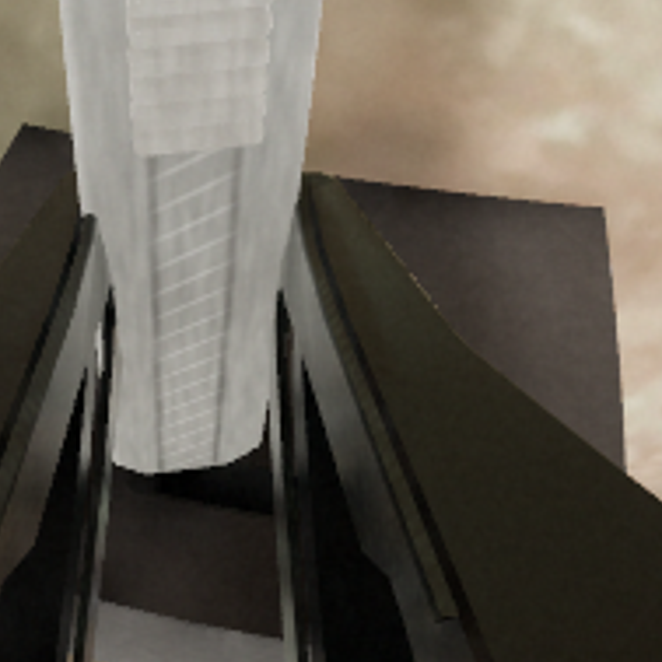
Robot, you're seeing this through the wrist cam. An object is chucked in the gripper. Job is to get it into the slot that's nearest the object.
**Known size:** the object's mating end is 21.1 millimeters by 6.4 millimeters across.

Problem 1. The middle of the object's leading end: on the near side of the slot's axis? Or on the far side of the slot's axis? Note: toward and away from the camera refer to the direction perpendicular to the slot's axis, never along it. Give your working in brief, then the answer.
Leading end at (184, 453), slot at (223, 484)
Gap along the axis ≈ 2.5 mm
Pushed straight in, it lands at (184, 461)
Its miss has a component of 22.0 px to the far side
Scale that way ≈ 5.78 px/mm
Offset = 22.0 / 5.78 = 3.8 mm
Answer: far side
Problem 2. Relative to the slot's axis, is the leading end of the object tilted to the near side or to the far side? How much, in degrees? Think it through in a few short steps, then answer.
Leading end at (184, 453)
50 mm back along its center line: (190, 253)
If it were straight, that would be at (185, 229)
The difference has a component of 23.2 px to the near side
At about 6.95 px/mm, that's 23.2 / 6.95 = 3.3 mm
Its rear end leans asin(3.3 / 50) = 4° that way, so its leading end points to the far side
Answer: far side, 4°
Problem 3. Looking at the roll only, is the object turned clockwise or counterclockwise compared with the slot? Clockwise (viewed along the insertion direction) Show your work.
Across its leading end, its midline runs from (133, 459) to (234, 446)
Matched to the slot, that would run from (135, 442) to (234, 463)
So it's rolled about 23° counterclockwise
Answer: counterclockwise
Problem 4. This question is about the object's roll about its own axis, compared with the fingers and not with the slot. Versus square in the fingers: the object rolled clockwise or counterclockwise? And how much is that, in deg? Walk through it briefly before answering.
Across its leading end, its midline runs from (133, 459) to (234, 446)
Square in the fingers, that would run from (133, 452) to (235, 453)
So it's rolled about 9° counterclockwise
Answer: counterclockwise, 9°
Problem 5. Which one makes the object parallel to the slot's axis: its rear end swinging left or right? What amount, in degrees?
left, 1°
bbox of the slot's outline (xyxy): [142, 448, 303, 519]
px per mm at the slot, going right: 7.0
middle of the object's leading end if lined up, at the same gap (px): (224, 476)
